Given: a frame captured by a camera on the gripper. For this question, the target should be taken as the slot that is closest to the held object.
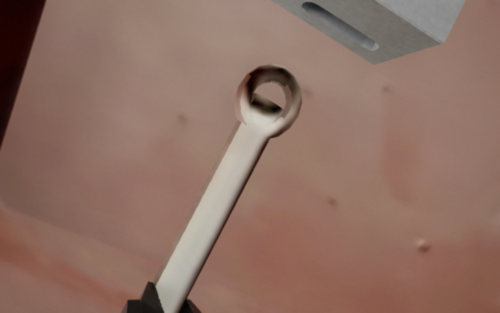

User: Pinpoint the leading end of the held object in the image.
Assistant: (286,67)
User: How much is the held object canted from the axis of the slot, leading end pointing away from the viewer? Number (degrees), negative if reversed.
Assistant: -1
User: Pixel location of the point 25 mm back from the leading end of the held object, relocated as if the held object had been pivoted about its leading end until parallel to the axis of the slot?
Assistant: (256,124)
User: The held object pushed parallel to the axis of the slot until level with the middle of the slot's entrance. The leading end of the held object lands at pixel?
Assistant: (301,39)
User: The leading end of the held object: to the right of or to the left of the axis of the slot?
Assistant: left
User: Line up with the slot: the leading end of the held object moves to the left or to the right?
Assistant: right
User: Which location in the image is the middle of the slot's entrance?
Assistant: (340,26)
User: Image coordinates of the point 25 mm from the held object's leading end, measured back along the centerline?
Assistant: (256,124)
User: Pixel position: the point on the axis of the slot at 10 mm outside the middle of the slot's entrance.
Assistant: (326,53)
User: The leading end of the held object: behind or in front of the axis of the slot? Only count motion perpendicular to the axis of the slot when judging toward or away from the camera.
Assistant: behind
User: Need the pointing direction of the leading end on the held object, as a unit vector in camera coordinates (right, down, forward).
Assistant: [0.47, -0.88, 0.05]
